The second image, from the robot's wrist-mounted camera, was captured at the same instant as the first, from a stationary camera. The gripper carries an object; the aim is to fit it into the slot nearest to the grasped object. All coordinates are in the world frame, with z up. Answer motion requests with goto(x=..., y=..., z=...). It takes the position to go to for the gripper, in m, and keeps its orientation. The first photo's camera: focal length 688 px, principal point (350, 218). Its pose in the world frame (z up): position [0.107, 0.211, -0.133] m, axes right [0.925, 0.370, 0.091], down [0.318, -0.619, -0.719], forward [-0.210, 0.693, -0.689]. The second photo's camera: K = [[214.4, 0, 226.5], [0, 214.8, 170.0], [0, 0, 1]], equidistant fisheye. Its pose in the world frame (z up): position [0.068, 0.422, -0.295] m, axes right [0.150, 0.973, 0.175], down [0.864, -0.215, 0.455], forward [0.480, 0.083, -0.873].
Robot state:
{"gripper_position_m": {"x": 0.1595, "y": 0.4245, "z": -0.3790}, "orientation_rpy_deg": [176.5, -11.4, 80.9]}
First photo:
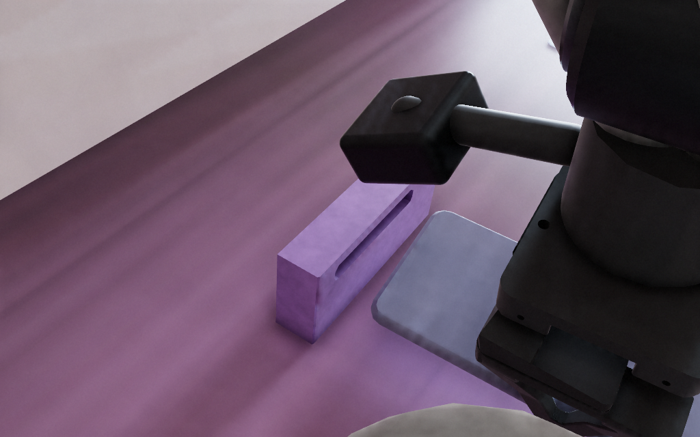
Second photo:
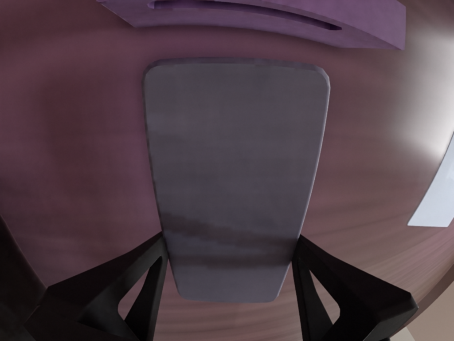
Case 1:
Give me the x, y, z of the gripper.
{"x": 0.1595, "y": 0.4245, "z": -0.3790}
